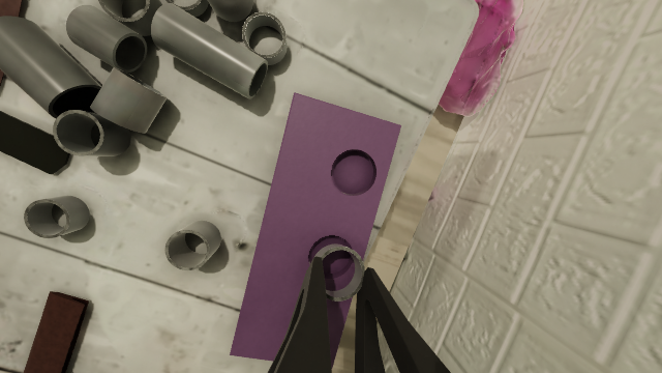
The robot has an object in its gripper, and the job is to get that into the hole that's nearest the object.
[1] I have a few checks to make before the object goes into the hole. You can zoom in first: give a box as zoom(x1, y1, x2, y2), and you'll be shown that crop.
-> zoom(290, 200, 400, 310)
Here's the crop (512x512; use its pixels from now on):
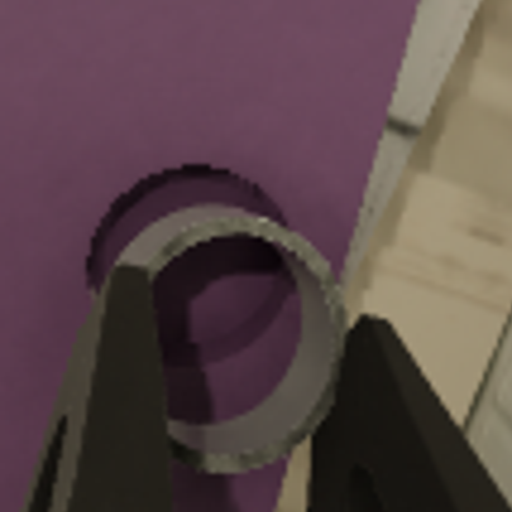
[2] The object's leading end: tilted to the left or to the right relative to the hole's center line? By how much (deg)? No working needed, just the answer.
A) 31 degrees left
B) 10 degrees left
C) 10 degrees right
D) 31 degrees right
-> B
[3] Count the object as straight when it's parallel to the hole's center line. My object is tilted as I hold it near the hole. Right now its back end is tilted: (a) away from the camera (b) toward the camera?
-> b
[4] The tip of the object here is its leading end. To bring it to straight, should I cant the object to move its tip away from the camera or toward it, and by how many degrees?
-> Tip toward the camera, 10°
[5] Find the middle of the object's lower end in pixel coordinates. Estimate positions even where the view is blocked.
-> (209, 321)
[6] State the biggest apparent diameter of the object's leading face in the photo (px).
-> 237
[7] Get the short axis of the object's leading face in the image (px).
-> 215
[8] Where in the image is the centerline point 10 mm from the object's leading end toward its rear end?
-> (232, 340)
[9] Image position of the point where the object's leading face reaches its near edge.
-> (171, 213)
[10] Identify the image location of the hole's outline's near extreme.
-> (161, 171)
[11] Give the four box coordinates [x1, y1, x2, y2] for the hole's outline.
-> [88, 166, 293, 366]
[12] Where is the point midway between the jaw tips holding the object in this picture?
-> (235, 320)
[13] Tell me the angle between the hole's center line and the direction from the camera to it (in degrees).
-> 24
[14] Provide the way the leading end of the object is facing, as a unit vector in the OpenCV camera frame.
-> [-0.24, 0.10, 0.96]
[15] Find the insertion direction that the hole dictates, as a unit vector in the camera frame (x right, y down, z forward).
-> [-0.13, -0.12, 0.98]
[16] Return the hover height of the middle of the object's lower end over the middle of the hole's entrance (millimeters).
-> 16.1
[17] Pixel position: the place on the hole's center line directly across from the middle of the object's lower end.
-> (208, 321)
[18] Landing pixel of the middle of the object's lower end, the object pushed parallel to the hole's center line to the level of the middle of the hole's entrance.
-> (192, 267)
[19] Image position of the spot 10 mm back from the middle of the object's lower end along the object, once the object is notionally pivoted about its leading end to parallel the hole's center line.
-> (221, 361)
